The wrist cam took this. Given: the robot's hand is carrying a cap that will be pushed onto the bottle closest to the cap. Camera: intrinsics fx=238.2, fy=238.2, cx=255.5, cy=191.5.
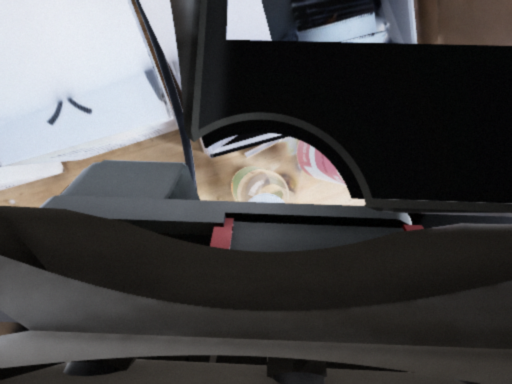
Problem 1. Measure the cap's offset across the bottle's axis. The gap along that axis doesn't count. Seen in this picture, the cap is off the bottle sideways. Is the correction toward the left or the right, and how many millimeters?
Toward the right, 14 mm

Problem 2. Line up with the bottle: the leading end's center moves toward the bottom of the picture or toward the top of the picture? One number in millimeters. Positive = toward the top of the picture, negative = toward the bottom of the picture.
4

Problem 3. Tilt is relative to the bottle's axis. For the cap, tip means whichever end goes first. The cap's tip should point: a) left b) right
a

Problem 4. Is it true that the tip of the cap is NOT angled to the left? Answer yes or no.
yes
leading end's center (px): (265, 216)
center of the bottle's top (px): (280, 205)
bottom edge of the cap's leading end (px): (265, 238)
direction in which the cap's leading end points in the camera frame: [0.02, -0.21, 0.98]
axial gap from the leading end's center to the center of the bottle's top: 9 mm
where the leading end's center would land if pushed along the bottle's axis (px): (262, 212)
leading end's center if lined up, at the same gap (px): (285, 208)
